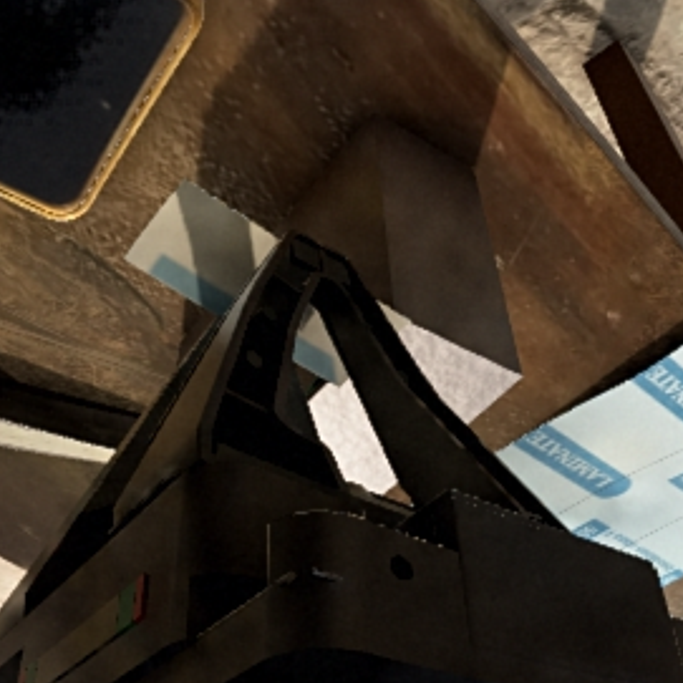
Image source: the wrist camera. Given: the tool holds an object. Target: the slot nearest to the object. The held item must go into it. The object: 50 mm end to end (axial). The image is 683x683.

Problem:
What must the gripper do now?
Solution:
Swing the object's tail end 6 deg toward the bottom of the picture and 5 deg toward the viewer, pivoting on its leading end. Move the object 3.8 mm toward the bottom of the picture and 15.7 mm away from the viewer. Then push it straight in.
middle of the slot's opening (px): (339, 357)
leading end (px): (374, 353)
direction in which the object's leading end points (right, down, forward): [0.80, 0.55, 0.24]
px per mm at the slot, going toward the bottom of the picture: 4.8
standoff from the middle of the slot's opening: 1.0 mm
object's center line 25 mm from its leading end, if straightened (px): (265, 301)
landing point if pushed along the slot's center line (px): (379, 355)
